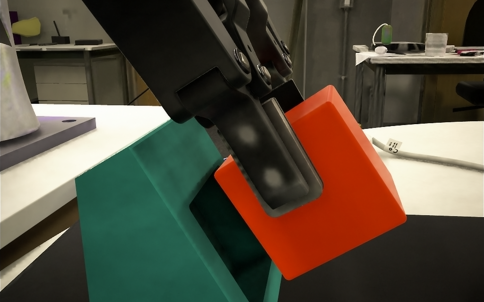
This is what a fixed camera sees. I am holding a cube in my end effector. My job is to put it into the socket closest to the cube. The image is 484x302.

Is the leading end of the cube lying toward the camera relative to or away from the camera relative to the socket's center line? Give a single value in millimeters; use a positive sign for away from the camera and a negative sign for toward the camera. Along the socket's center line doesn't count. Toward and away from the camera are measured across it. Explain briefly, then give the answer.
Leading end at (260, 205), socket at (236, 233)
Gap along the axis ≈ 13.6 mm
Pushed straight in, it lands at (233, 218)
Its miss has a component of 2.8 px away from the camera
Scale that way ≈ 0.87 px/mm
Offset = 2.8 / 0.87 = 3.2 mm
So: 3.2
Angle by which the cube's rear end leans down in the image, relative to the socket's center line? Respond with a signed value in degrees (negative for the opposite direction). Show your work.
Leading end at (260, 205)
30 mm back along its center line: (321, 169)
If it were straight, that would be at (324, 173)
The difference has a component of 4.5 px up in the image
At about 2.52 px/mm, that's 4.5 / 2.52 = 1.8 mm
Its rear end leans asin(1.8 / 30) = 3° that way, so its leading end points down in the image
So: -3
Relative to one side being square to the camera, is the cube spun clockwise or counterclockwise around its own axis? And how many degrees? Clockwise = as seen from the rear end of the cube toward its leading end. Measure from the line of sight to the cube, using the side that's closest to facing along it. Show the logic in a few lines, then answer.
Across its leading end, its midline runs from (226, 156) to (293, 252)
Square to the camera, that would run from (230, 154) to (290, 258)
So it's rolled about 14° counterclockwise
So: 14° counterclockwise
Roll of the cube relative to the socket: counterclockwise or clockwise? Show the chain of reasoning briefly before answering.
Across its leading end, its midline runs from (226, 156) to (293, 252)
Matched to the socket, that would run from (226, 157) to (293, 251)
So it's rolled about 2° clockwise
So: Clockwise
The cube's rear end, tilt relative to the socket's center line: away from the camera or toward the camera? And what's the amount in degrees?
2° toward
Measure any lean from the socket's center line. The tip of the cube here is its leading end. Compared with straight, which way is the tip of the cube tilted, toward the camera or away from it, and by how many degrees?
Away from the camera, 2°
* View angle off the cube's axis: 70°
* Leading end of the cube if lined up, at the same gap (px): (264, 219)
